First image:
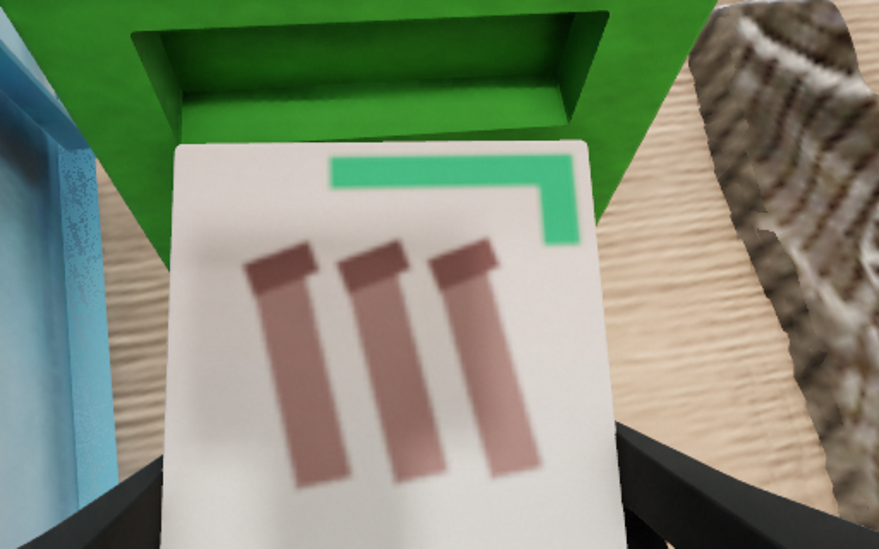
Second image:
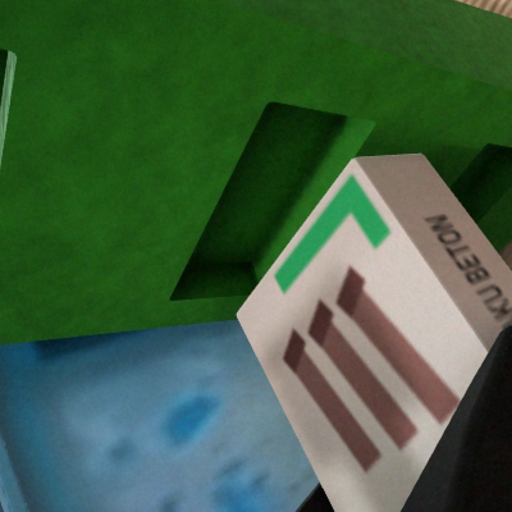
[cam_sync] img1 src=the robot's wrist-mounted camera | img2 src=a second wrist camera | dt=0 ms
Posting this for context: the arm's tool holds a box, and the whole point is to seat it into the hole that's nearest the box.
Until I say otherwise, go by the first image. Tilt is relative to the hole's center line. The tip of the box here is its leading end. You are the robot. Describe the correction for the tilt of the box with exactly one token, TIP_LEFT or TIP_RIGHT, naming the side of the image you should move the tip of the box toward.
TIP_LEFT
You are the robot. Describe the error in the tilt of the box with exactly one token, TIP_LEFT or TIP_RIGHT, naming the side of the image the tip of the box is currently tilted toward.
TIP_RIGHT
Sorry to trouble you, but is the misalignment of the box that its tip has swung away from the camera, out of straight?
No
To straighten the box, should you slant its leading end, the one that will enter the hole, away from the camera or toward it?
away
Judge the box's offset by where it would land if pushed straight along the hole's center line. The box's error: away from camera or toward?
Away from the camera.
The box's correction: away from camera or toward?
Toward the camera.
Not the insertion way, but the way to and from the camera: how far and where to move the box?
14.3 mm closer to the camera
